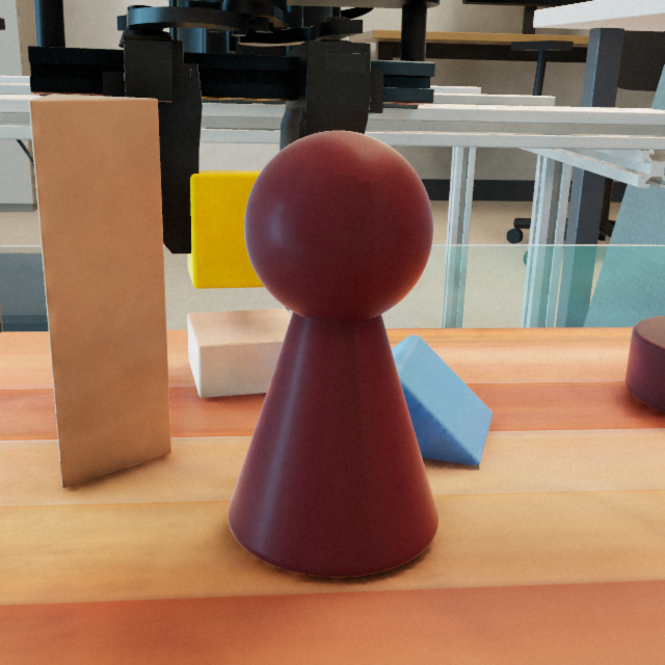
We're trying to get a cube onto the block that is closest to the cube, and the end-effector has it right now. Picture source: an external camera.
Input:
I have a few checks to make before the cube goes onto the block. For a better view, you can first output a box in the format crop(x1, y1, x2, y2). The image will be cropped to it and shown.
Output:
crop(80, 70, 390, 380)
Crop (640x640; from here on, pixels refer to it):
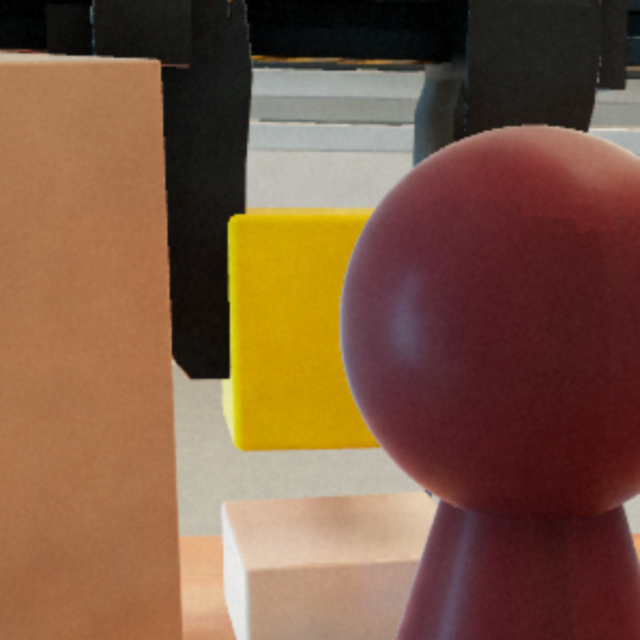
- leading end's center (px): x=338, y=432
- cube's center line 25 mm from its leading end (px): x=336, y=237
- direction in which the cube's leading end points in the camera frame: [-0.01, 0.98, 0.22]
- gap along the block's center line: 11.3 mm
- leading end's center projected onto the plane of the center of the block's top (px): x=339, y=515

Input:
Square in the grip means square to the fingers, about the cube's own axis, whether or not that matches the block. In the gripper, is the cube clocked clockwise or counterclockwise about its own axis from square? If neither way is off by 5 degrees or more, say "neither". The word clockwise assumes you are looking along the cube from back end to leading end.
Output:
neither

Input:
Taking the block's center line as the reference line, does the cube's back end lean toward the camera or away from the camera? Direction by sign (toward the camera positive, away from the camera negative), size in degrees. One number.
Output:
-6

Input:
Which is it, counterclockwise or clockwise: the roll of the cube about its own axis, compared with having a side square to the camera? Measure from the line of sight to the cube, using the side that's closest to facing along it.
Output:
counterclockwise

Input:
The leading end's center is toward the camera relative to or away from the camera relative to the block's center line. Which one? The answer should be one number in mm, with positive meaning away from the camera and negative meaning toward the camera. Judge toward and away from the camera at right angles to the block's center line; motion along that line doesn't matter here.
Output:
4.9

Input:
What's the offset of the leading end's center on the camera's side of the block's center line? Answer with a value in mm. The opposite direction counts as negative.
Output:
-4.9
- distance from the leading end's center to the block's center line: 4.9 mm
